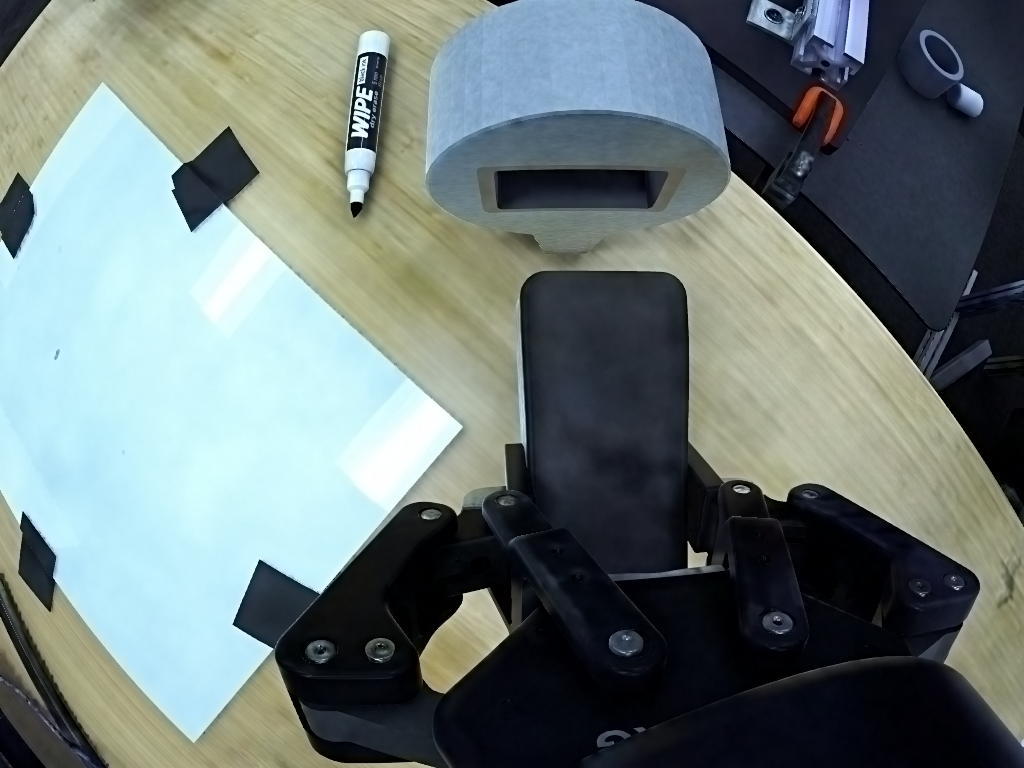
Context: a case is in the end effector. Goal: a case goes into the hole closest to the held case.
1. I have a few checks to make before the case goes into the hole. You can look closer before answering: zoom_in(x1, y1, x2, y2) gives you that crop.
zoom_in(260, 100, 880, 720)
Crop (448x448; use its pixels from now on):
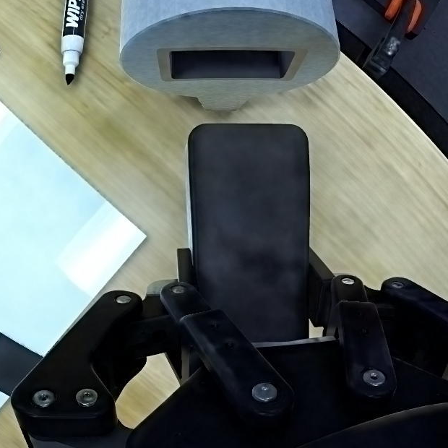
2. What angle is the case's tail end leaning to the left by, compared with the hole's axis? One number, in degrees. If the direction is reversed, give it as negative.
-0.1
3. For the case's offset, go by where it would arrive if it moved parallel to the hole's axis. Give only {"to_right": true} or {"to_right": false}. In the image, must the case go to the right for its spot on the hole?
{"to_right": false}
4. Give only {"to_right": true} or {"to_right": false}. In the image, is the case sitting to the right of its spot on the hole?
{"to_right": true}
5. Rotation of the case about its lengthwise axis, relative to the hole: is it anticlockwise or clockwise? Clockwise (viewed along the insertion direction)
Clockwise
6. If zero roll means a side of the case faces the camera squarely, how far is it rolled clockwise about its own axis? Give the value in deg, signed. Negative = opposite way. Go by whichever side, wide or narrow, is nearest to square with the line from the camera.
10.5
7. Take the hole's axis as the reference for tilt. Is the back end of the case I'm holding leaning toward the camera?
Yes.
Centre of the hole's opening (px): (230, 65)
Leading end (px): (243, 129)
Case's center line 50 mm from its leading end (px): (247, 241)
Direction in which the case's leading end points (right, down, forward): [-0.01, -1.00, 0.07]
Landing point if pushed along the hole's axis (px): (240, 62)
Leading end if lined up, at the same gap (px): (233, 131)
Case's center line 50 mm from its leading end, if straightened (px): (247, 241)
